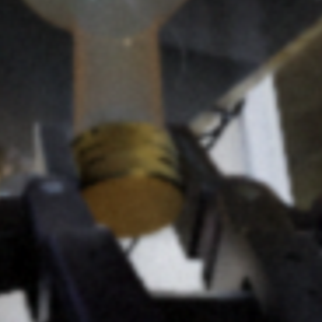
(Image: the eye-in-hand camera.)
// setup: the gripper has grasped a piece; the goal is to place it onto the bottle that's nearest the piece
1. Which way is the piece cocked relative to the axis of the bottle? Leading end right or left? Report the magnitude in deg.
5.5° left
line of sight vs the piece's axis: 52.2°
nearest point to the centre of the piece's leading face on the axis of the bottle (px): (119, 161)
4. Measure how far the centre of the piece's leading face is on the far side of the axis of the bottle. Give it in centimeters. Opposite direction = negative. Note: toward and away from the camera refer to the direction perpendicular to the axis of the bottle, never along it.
-0.18
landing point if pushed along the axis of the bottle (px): (117, 137)
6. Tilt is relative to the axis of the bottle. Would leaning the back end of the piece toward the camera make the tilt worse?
Yes
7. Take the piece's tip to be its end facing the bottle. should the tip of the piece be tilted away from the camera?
no
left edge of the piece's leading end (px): (60, 164)
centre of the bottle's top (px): (118, 140)
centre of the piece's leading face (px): (117, 159)
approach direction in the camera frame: [0.04, -0.90, 0.43]
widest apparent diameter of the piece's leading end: 116 px
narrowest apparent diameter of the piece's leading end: 71 px
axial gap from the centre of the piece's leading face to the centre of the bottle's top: 0.64 cm
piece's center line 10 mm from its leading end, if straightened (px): (118, 193)
